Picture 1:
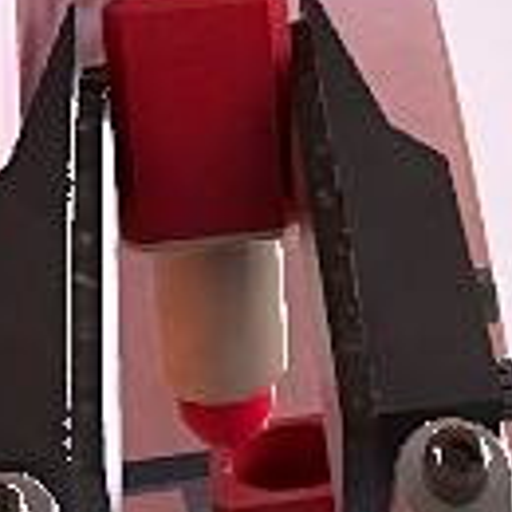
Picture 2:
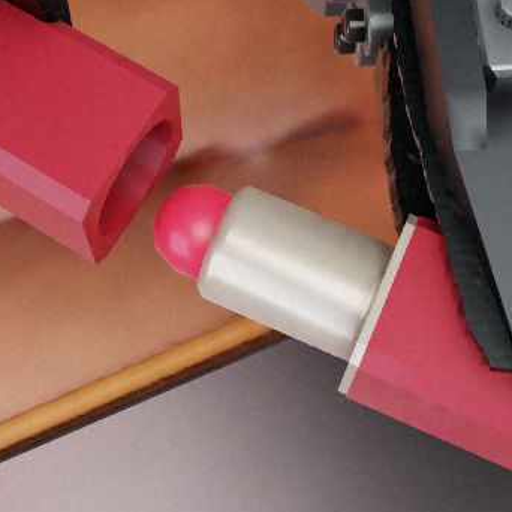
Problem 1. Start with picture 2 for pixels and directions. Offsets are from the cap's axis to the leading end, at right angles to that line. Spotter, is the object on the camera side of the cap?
No

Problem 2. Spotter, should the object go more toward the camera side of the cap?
Yes

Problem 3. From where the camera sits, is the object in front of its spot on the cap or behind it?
behind

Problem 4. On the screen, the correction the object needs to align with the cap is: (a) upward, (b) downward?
(a) upward

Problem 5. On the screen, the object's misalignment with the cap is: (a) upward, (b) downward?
(b) downward

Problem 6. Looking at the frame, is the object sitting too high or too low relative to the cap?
Too low

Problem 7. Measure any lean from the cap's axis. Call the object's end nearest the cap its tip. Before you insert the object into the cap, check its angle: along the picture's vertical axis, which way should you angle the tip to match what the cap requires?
Up
